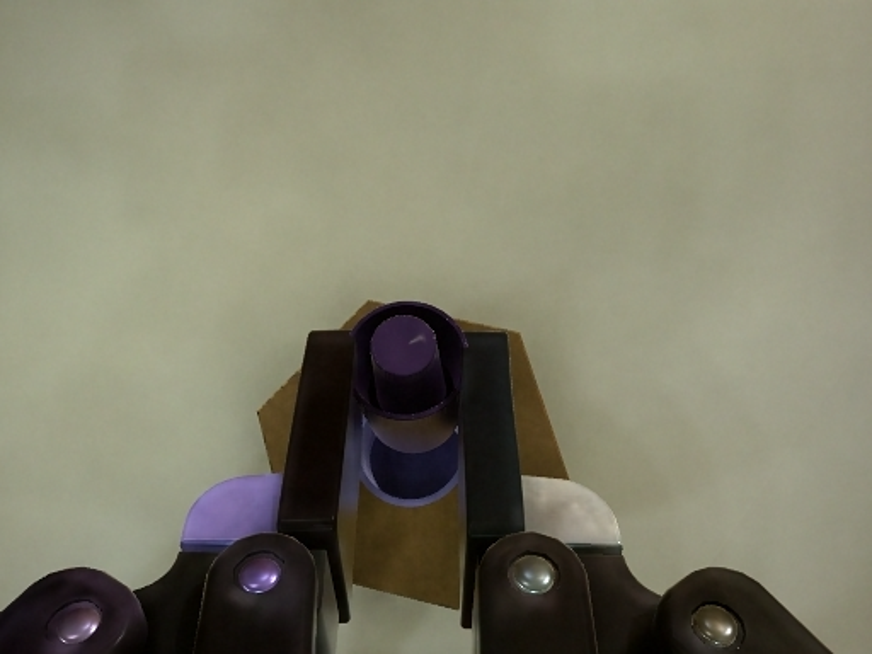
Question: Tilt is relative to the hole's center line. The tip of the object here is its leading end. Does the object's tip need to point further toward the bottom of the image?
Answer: No
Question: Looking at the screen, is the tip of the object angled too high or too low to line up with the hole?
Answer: Too low
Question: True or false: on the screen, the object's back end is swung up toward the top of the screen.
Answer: True
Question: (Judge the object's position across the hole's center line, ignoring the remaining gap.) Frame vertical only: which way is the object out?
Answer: Toward the top
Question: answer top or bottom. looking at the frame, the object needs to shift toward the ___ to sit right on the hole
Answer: bottom
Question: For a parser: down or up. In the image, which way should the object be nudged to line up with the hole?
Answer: down
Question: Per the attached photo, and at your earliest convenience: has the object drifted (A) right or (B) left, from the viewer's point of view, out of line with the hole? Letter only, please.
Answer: A
